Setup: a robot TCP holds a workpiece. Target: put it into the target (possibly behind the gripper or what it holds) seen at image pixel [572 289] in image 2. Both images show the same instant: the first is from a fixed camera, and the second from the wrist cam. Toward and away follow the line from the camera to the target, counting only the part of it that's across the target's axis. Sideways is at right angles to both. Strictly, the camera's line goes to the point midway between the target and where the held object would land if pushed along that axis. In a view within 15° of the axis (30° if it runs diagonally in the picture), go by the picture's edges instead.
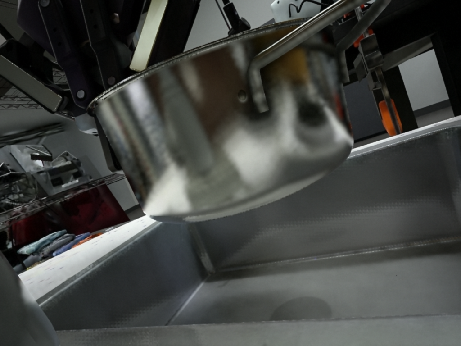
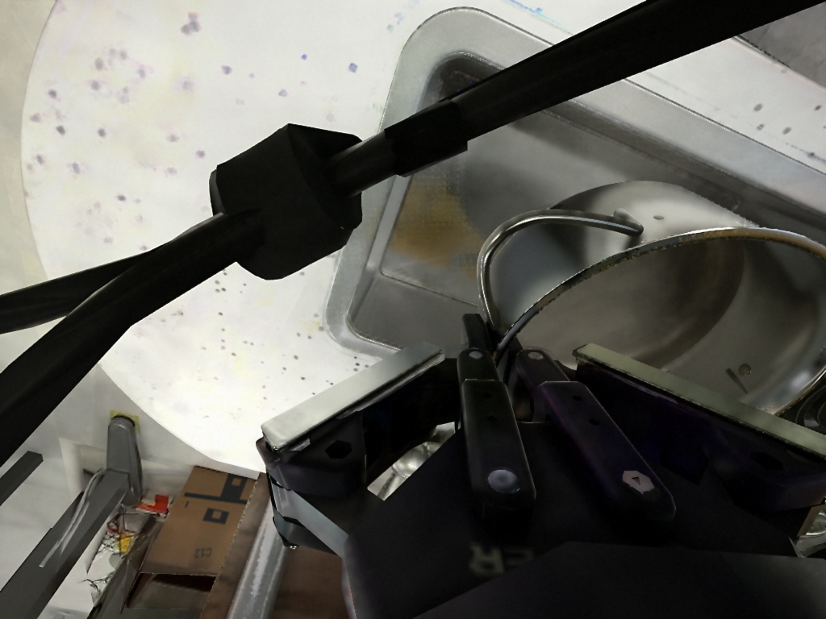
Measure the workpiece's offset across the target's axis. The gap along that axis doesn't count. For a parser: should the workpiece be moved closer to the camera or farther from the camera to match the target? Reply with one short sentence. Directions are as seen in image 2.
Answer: It should be moved farther from the camera.

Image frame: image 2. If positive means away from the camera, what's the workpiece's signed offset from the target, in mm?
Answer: -7.1 mm

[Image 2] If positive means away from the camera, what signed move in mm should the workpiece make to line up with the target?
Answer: +7.1 mm

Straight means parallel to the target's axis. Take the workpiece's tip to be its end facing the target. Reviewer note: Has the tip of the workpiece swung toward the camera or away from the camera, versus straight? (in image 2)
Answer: The tip has swung 5° toward the camera.

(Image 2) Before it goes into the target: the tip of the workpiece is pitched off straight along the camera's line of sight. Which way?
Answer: Toward the lens

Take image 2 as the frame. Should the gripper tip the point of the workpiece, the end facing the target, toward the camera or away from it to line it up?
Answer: Away from it

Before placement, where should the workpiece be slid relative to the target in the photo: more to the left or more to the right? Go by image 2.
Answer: It should be slid more to the left.

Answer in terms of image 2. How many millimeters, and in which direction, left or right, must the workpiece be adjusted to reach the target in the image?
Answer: 8.1 mm, left

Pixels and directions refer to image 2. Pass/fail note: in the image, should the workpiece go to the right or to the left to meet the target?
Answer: To the left
